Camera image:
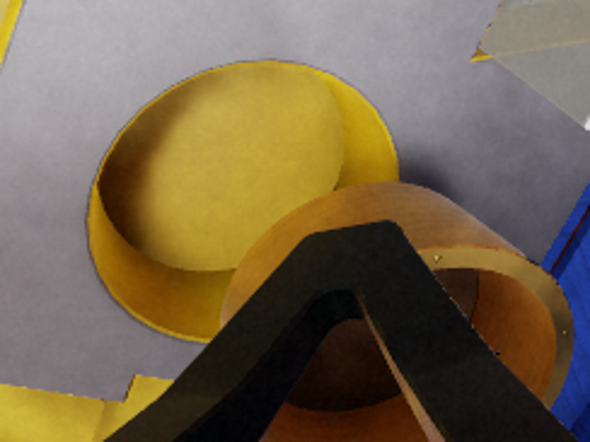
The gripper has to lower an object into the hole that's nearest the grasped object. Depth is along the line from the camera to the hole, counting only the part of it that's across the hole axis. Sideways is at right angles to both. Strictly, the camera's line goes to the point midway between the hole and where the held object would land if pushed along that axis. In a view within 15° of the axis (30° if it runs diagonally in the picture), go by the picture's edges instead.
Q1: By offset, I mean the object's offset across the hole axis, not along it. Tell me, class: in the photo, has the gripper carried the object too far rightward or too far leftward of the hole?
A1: It has carried it too far rightward.
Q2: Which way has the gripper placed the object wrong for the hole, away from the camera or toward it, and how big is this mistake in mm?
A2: Away from the camera, 16 mm.
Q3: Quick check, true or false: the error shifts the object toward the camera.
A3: False
